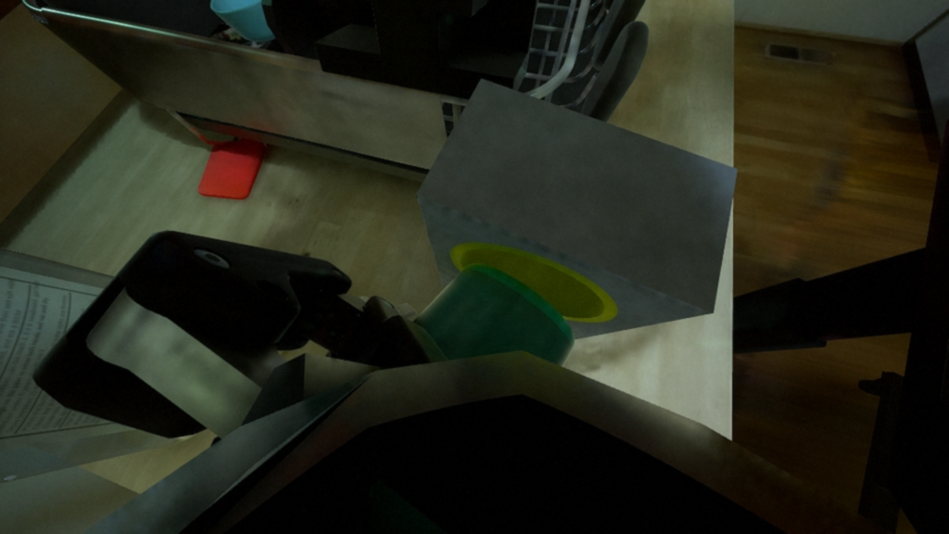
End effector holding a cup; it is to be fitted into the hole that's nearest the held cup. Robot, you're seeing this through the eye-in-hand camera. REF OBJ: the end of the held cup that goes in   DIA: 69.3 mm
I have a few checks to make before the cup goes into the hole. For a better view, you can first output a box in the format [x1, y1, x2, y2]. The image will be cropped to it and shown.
[380, 160, 670, 450]
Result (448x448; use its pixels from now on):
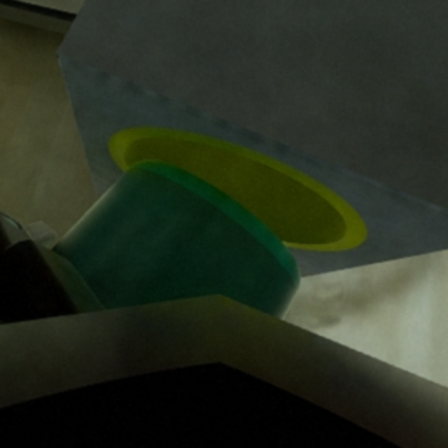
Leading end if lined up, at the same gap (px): (218, 218)
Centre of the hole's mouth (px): (226, 196)
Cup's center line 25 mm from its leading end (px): (167, 285)
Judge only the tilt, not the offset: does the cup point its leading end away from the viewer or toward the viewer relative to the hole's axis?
Away
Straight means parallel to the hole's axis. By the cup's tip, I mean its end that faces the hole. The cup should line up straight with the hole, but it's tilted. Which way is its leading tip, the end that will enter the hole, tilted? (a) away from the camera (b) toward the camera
a
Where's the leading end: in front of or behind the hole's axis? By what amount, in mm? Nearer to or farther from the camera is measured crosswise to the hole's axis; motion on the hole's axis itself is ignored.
Behind, 7 mm
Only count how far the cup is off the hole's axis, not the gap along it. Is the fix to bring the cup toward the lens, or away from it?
Toward the lens, 7 mm.
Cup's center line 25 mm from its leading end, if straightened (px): (184, 296)
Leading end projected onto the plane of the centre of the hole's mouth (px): (221, 201)
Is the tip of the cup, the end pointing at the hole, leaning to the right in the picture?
Yes
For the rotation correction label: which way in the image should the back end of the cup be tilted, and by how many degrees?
Right, 14°
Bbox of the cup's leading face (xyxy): [136, 157, 303, 283]
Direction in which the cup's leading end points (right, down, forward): [0.60, -0.75, 0.27]
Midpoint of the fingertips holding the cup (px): (131, 318)
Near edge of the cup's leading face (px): (225, 191)
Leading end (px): (213, 222)
